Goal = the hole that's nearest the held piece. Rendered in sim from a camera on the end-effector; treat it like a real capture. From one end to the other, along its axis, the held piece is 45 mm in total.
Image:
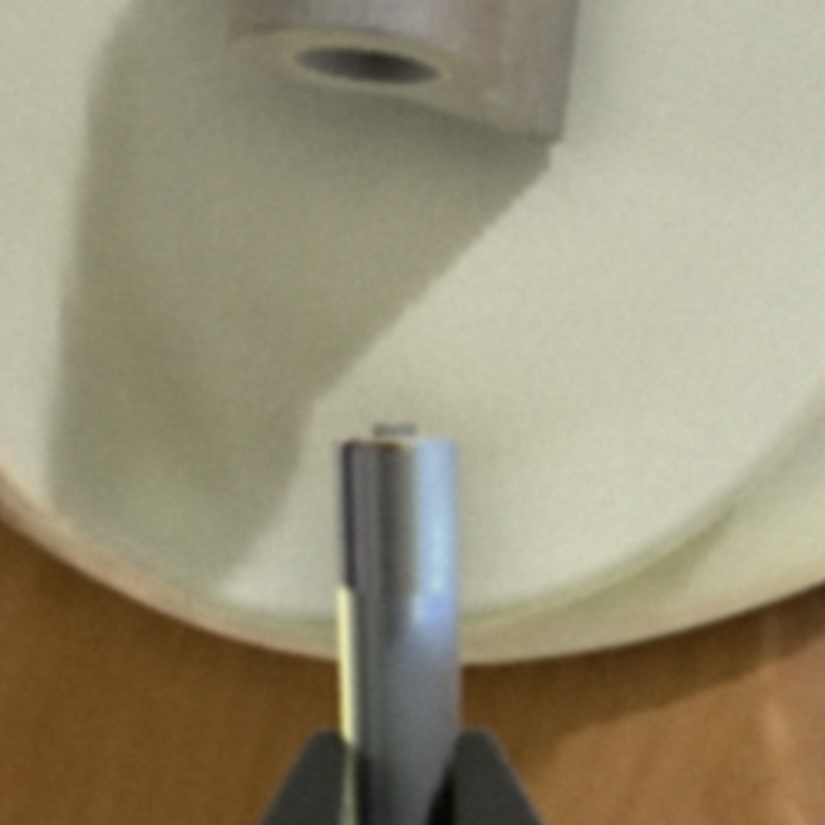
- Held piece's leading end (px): (394, 423)
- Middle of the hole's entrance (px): (364, 66)
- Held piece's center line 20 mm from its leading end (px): (397, 670)
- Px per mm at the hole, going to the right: 13.4
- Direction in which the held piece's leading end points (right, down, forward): [-0.01, -0.99, -0.10]
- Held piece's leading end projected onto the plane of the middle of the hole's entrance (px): (436, 90)
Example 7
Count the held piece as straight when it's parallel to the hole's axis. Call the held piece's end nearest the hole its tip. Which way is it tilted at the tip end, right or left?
left
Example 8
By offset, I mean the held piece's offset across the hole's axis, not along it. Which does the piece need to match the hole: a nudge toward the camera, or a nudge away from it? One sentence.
It needs a nudge toward the camera.
